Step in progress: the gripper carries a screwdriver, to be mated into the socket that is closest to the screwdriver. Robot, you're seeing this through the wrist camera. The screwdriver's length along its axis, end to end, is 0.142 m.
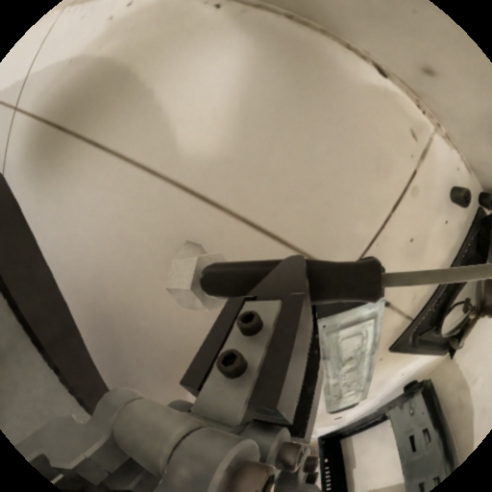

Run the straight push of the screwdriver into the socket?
No. Swing the screwdriver's rear end 3° toward the top of the picture and 6° toward the viewer, pivoting on its leading end. Move the screwdriver 9 mm away from the viewer. Then slide it straight in.
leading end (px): (209, 280)
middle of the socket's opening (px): (215, 281)
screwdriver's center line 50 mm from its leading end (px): (303, 282)
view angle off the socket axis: 41°
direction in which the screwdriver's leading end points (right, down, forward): [-0.82, 0.07, 0.57]
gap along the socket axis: 6 mm
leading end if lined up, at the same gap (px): (222, 280)
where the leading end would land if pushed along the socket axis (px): (202, 280)
